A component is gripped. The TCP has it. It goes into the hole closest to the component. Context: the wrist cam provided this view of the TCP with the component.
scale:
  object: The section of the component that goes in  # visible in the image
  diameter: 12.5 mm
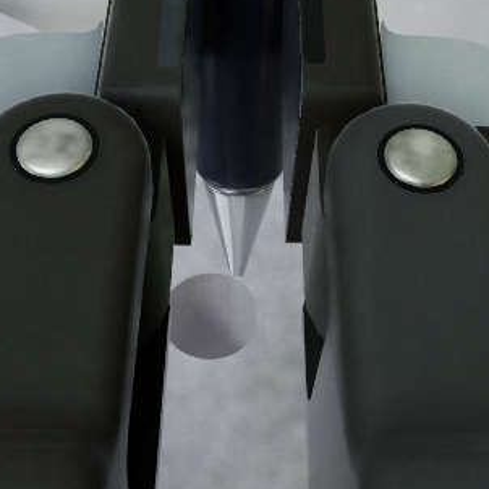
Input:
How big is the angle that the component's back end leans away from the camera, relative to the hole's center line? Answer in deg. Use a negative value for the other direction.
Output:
16.1
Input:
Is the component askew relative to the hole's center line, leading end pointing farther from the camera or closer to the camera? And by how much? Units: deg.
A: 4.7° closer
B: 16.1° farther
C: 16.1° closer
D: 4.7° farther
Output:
C
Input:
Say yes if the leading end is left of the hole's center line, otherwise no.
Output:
no
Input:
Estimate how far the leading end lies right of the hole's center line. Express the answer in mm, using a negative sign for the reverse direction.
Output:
5
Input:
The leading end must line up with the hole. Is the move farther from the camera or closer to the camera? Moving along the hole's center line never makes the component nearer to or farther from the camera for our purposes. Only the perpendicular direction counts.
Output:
farther
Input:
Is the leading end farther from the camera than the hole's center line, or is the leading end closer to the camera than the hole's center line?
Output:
closer
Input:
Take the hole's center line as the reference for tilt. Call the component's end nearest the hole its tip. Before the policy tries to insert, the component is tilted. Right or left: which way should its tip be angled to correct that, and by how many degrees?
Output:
Right, 1.6 degrees
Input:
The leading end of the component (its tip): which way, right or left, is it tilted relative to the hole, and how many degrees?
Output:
Left, 1.6°
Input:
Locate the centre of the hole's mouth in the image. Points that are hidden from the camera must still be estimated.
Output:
[210, 314]
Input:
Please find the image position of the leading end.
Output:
[236, 274]
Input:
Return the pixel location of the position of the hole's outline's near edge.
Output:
[211, 359]
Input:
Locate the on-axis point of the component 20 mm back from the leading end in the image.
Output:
[239, 165]
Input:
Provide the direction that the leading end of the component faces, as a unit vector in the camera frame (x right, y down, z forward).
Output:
[-0.04, 0.77, 0.63]
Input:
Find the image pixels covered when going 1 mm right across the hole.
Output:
5.3
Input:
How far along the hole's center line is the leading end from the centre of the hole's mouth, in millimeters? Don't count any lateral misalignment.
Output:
30 mm
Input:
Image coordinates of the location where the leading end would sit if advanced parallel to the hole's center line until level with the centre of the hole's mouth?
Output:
[237, 359]
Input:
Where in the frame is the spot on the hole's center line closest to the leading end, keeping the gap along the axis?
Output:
[204, 224]
